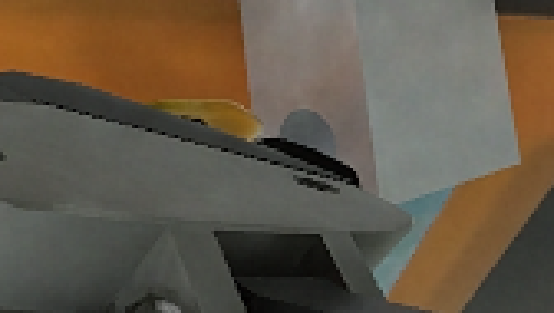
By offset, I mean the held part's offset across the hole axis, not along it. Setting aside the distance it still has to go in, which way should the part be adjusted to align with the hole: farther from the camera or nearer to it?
Nearer
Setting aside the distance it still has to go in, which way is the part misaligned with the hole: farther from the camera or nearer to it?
Farther
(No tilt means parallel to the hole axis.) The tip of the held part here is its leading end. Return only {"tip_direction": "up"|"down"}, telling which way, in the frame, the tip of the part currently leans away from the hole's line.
{"tip_direction": "down"}
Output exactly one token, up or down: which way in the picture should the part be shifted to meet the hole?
down
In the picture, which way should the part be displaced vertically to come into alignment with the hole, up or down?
Down
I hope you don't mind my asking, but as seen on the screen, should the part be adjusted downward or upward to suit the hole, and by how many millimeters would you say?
Downward, 4.8 mm
